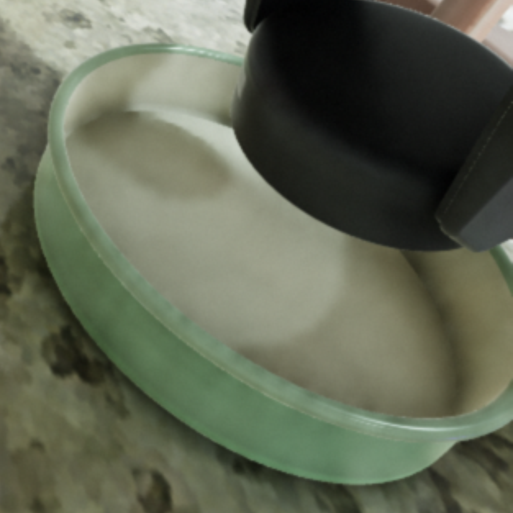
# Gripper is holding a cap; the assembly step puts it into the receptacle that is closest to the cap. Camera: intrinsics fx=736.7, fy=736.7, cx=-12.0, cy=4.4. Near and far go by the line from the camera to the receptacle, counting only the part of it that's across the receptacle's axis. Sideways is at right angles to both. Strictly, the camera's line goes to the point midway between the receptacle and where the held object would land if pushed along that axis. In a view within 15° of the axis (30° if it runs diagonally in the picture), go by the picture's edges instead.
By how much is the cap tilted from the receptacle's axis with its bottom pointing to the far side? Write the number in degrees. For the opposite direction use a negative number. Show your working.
If it were straight, the cap would be seen about 63° from end-on
It's seen about 51° from end-on
Its tail end leans 63 - 51 = 12° to the near side, so its bottom points to the far side
Answer: 12
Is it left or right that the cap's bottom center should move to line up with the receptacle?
left
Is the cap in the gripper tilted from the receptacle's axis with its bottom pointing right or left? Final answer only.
right
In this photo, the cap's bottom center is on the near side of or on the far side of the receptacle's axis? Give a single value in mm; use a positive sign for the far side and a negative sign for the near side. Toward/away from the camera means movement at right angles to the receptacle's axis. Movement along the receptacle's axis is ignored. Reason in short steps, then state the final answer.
Bottom at (361, 141), receptacle at (283, 186)
Gap along the axis ≈ 7.3 mm
Pushed straight in, it lands at (337, 175)
Its miss has a component of 38.7 px to the far side
Scale that way ≈ 3.29 px/mm
Offset = 38.7 / 3.29 = 11.8 mm
Answer: 11.8
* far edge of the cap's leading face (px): (399, 77)
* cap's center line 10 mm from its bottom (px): (385, 94)
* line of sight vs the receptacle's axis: 58°
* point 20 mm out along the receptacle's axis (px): (350, 83)
